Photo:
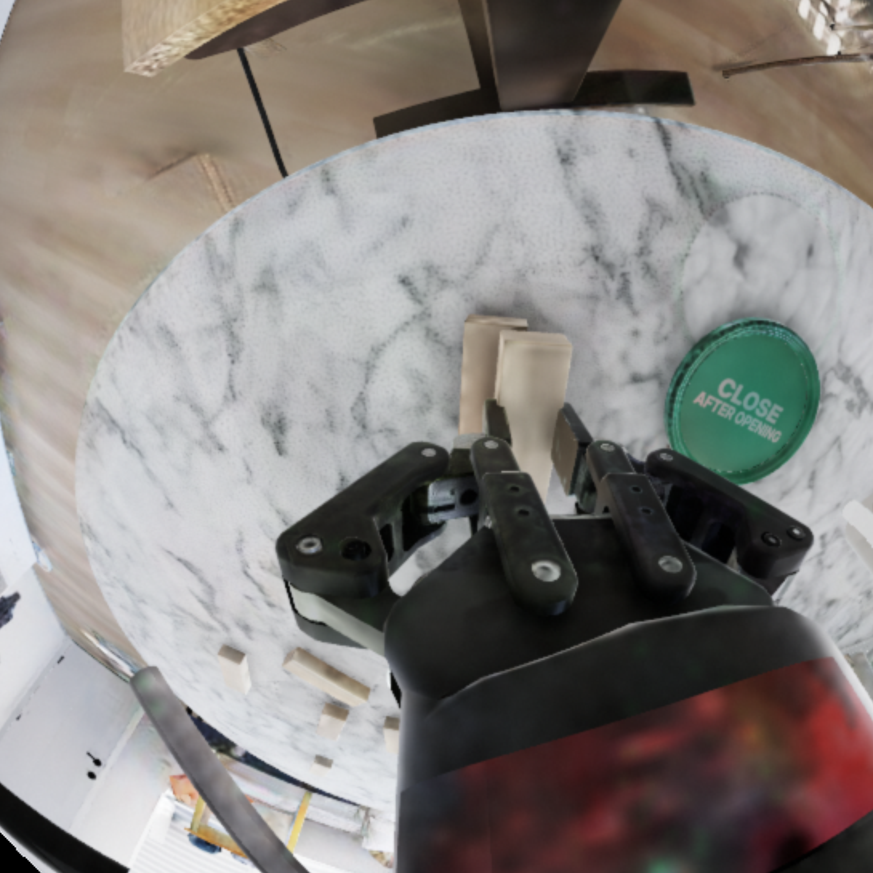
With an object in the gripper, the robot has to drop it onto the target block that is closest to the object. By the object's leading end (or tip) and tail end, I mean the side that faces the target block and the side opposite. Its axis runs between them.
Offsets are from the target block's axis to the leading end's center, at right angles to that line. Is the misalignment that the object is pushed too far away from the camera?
Yes
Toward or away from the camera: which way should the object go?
Toward the camera
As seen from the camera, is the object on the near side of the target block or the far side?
far
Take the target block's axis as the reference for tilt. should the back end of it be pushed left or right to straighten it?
left
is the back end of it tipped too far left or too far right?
right
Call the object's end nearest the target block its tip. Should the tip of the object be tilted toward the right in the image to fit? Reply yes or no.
yes
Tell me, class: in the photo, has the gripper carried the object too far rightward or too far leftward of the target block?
It has carried it too far rightward.
